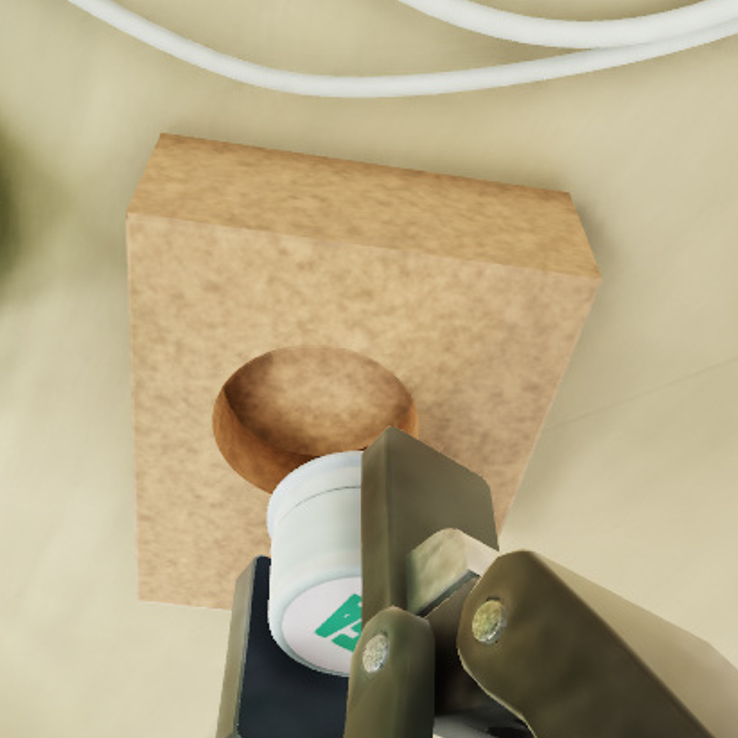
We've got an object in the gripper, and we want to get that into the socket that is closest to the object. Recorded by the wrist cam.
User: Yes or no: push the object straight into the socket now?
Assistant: No. Shift the object 9 mm left and 6 mm toward the camera. Then guide it straight in.

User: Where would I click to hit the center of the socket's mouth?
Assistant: [315, 430]

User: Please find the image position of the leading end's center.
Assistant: [360, 518]

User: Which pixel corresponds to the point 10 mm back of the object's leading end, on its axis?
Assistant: [360, 562]

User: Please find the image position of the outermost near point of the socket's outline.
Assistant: [316, 344]

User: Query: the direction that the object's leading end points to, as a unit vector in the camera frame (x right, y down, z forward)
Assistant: [0.01, -0.69, 0.73]

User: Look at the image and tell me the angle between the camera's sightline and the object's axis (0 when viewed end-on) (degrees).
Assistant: 47

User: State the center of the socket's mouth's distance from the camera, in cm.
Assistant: 16.0 cm

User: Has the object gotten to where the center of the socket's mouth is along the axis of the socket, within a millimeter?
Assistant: No

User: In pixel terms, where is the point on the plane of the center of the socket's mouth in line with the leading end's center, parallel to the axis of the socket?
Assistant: [360, 458]

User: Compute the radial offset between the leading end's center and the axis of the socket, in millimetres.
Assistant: 11
